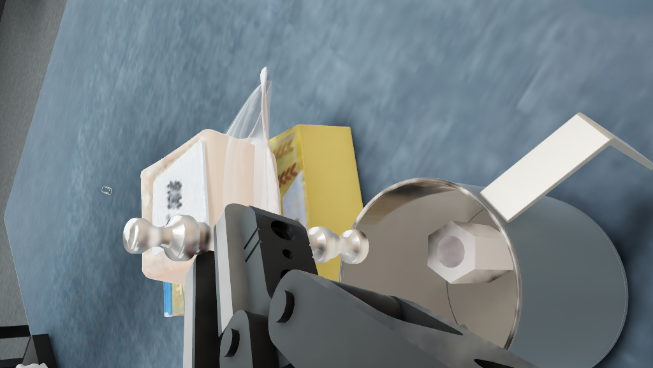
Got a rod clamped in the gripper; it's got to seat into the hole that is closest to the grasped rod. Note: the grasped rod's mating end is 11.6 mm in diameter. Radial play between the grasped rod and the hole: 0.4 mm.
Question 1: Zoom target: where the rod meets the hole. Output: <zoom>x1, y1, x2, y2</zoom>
<zoom>240, 148, 460, 368</zoom>
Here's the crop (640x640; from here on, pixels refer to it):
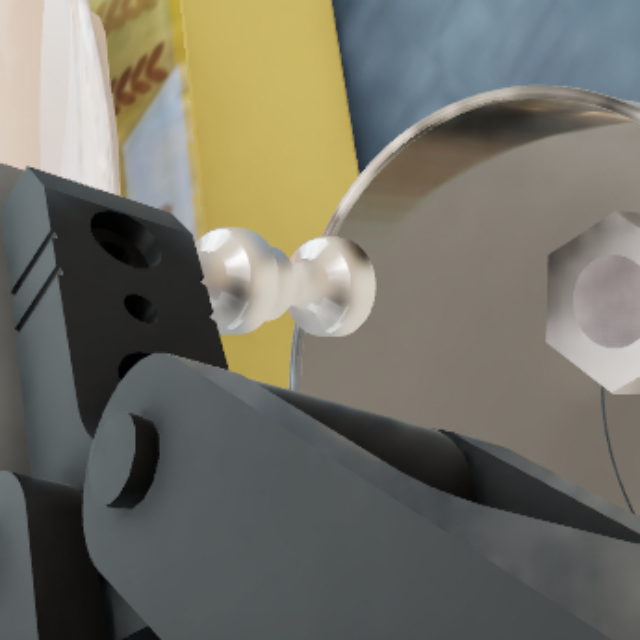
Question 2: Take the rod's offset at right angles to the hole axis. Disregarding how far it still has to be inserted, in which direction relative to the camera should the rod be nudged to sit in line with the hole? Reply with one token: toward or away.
toward
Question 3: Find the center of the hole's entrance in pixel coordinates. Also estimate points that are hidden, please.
(612, 301)
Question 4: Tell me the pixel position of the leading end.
(341, 287)
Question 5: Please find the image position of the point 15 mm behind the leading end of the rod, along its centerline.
(251, 282)
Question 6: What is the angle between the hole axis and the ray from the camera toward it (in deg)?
31
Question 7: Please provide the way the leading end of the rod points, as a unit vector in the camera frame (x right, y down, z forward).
[0.71, 0.12, 0.70]
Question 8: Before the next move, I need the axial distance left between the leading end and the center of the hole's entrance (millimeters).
44
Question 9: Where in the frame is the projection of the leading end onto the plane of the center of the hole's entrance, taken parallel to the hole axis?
(554, 299)
